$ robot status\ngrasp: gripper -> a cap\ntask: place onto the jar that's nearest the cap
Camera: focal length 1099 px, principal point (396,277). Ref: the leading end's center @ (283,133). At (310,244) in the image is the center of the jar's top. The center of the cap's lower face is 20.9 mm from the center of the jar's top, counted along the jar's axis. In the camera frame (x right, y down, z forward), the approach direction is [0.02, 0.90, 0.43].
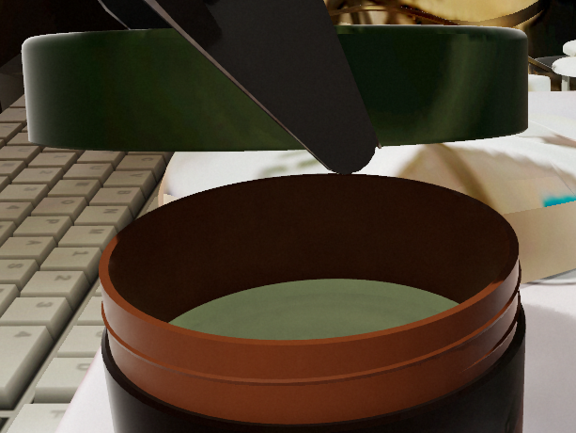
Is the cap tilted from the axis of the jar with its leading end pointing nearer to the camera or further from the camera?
Nearer
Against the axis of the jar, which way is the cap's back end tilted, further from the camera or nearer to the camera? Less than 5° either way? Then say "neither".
Further
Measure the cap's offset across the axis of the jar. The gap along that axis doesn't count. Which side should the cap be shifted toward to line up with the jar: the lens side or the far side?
the far side
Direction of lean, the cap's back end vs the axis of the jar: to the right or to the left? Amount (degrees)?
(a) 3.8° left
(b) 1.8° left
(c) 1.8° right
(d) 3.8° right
c
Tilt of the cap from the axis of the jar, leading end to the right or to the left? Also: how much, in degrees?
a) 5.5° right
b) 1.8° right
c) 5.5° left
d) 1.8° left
d
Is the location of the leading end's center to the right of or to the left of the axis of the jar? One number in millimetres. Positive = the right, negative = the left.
-3
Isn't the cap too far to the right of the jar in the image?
No
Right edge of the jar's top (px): (516,231)
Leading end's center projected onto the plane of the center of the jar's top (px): (291,247)
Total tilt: 14.6°
